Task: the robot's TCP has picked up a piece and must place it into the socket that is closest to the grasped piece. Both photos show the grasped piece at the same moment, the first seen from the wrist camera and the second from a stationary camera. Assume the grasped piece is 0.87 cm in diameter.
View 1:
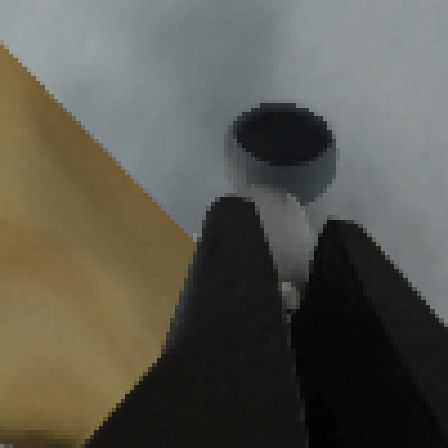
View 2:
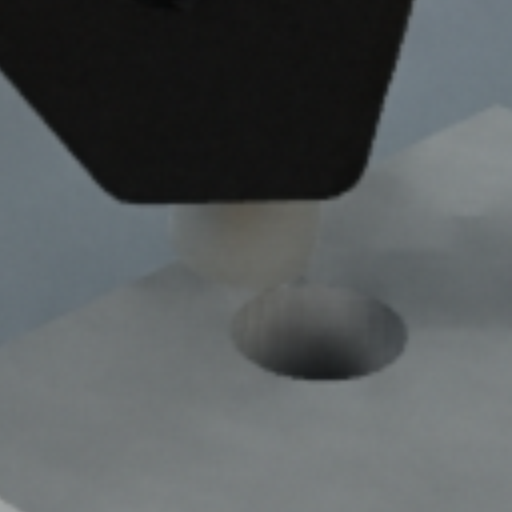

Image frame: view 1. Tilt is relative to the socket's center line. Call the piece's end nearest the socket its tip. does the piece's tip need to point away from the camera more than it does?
no

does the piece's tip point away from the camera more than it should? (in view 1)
yes

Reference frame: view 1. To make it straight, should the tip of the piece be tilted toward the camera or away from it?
The tip should be tilted 8° toward the camera.

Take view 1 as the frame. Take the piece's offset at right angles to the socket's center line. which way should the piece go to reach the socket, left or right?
right

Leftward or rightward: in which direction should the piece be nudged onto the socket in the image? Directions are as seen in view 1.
Rightward

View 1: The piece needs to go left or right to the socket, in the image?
Right

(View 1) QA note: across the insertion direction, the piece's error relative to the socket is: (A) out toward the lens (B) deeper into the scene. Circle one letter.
B

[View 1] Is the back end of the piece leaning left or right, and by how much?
Right, 11°
